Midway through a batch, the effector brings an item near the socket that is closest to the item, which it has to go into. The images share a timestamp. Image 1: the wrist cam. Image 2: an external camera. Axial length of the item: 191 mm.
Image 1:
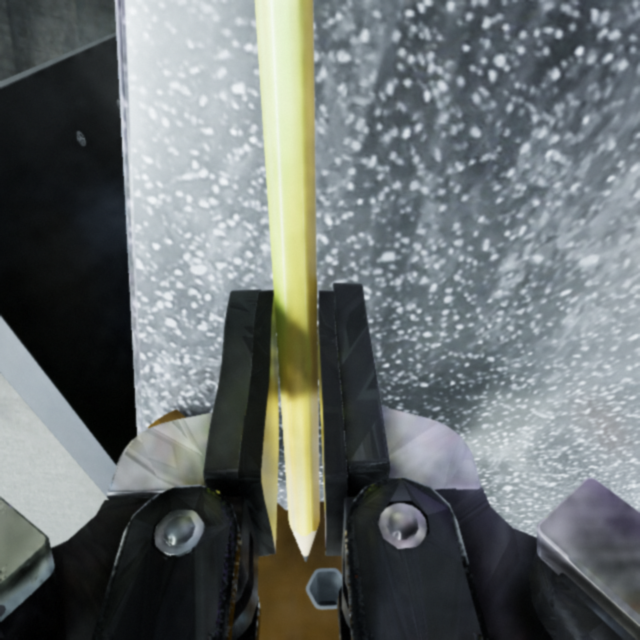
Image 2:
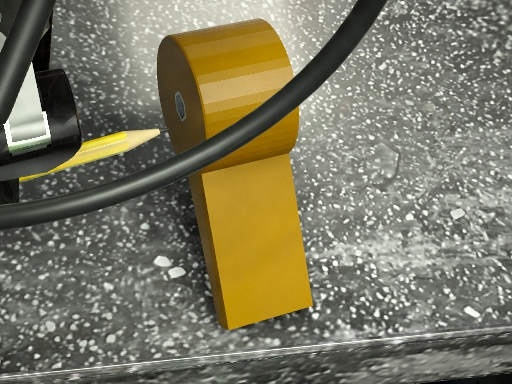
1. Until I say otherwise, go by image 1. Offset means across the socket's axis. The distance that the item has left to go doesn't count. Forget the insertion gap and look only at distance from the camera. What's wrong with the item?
Too far from the camera.
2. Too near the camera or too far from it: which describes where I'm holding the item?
Too far from it.
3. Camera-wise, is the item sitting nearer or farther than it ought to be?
farther
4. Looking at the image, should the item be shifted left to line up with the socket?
No
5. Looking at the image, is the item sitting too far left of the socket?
Yes
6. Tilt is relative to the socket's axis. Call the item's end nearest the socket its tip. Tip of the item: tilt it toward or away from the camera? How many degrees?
Away, 6°
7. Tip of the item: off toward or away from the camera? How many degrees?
Toward, 6°
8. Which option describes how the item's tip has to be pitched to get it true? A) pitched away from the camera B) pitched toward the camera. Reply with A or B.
A
